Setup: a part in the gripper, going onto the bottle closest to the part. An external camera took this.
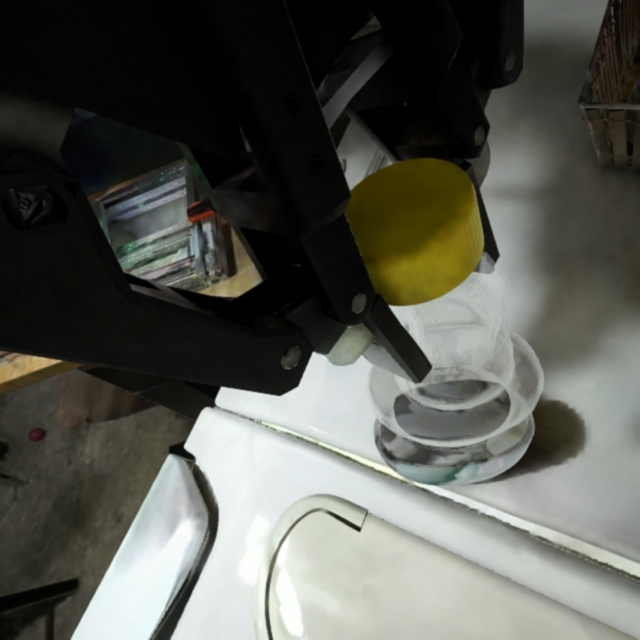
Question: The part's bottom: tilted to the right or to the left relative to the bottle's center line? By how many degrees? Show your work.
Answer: Bottom at (413, 252)
10 mm back along its center line: (403, 225)
If it were straight, that would be at (410, 228)
The difference has a component of 7.7 px to the left
At about 4.21 px/mm, that's 7.7 / 4.21 = 1.8 mm
Its tail end leans asin(1.8 / 10) = 10° that way, so its bottom points to the right
Final answer: Right, 10 deg
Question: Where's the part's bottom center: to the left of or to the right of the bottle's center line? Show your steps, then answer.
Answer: Bottom at (413, 252), bottle at (453, 288)
Gap along the axis ≈ 11.3 mm
Pushed straight on, it lands at (415, 275)
Its miss has a component of 36.7 px to the left
Scale that way ≈ 3.69 px/mm
Offset = 36.7 / 3.69 = 9.9 mm
Final answer: Left
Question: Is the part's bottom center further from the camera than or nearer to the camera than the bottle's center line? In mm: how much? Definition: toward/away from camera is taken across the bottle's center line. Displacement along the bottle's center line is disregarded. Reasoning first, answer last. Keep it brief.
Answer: Bottom at (413, 252), bottle at (453, 288)
Gap along the axis ≈ 11.3 mm
Pushed straight on, it lands at (415, 275)
Its miss has a component of 14.9 px further from the camera
Scale that way ≈ 3.02 px/mm
Offset = 14.9 / 3.02 = 4.9 mm
Final answer: Further, 4.9 mm
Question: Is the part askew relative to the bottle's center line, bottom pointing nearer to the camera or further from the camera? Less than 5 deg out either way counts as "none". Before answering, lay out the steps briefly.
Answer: Bottom at (413, 252)
10 mm back along its center line: (403, 225)
If it were straight, that would be at (410, 228)
The difference has a component of 3.8 px further from the camera
At about 3.25 px/mm, that's 3.8 / 3.25 = 1.2 mm
Its tail end leans asin(1.2 / 10) = 7° that way, so its bottom points nearer to the camera
Final answer: Nearer
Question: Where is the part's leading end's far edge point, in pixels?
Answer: (414, 207)
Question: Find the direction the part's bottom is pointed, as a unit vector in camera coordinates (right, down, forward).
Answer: [0.42, 0.53, 0.73]
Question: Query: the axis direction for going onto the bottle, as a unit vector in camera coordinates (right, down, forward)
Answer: [0.27, 0.45, 0.85]
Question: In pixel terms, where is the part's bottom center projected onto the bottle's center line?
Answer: (454, 265)
